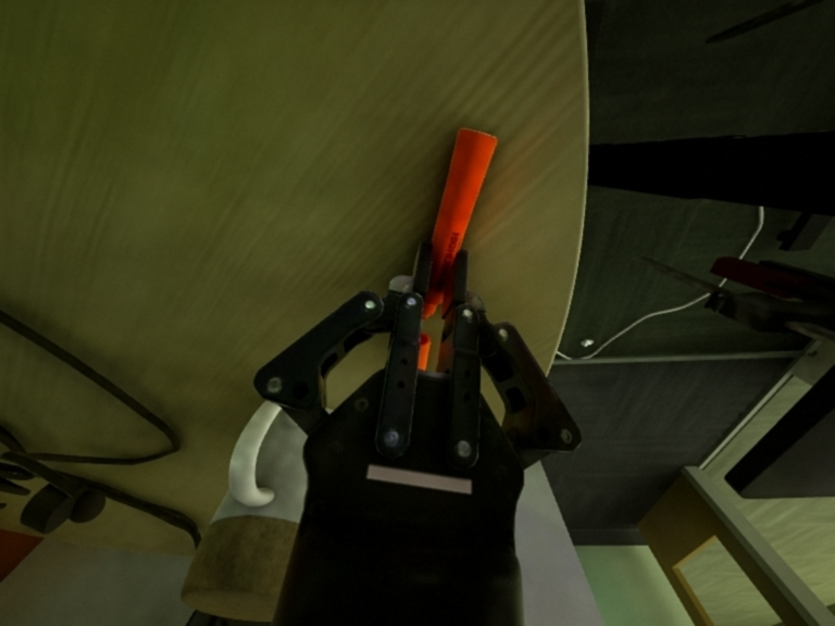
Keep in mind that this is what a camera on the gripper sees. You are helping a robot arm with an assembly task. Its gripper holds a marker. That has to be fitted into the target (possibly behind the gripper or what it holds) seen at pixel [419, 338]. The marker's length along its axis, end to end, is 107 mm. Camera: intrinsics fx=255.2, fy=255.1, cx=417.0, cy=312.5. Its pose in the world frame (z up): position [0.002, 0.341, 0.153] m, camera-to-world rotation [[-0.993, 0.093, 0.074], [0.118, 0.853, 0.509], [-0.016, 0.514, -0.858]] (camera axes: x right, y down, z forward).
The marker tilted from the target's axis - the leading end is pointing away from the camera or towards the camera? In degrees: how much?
away, 1°

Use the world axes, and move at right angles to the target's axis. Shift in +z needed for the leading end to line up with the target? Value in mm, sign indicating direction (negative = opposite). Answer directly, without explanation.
2

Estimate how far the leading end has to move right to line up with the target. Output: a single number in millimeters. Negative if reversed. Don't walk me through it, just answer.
0

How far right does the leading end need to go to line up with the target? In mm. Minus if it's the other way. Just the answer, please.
0

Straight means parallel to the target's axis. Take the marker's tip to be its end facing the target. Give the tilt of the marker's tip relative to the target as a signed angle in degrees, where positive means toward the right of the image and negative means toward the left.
-7°

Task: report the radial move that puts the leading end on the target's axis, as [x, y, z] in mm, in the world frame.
[0.5, -0.1, 1.5]

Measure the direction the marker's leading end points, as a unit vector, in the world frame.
[0.34, 0.94, -0.04]

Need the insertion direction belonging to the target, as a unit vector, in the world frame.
[0.23, 0.97, -0.01]

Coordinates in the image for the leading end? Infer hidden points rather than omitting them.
(422, 320)

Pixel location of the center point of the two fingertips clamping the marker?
(441, 254)

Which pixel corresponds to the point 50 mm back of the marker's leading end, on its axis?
(443, 251)

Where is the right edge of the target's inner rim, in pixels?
(428, 340)

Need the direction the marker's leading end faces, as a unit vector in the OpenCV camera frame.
[-0.23, 0.81, 0.53]

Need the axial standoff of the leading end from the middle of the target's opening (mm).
14 mm

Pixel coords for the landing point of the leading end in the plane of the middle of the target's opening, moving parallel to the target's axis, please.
(420, 337)

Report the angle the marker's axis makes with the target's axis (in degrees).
7°
